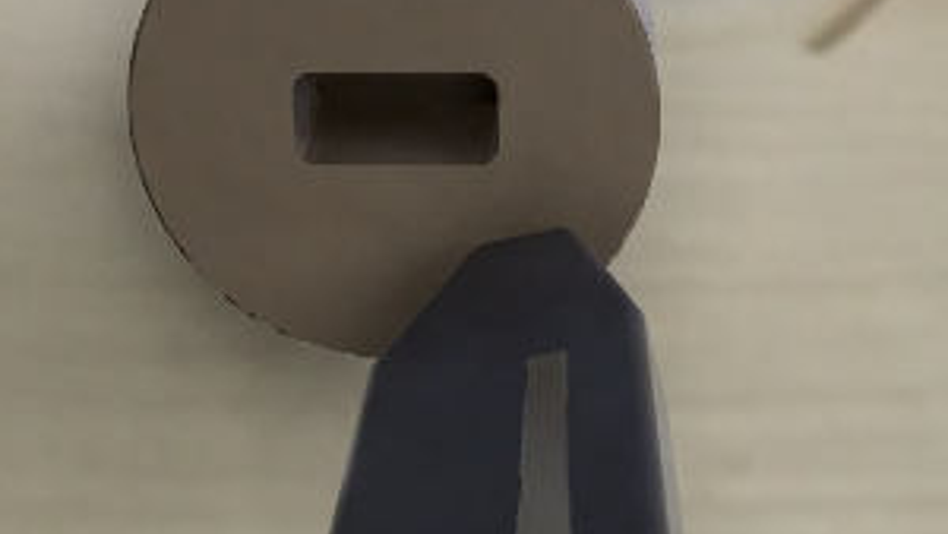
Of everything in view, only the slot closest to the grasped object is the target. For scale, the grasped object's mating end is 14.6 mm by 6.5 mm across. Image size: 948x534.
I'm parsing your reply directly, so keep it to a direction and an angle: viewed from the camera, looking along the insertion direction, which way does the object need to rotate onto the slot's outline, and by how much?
clockwise 13°

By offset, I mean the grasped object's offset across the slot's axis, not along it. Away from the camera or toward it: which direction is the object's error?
Away from the camera.

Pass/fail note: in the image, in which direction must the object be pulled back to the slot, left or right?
Left
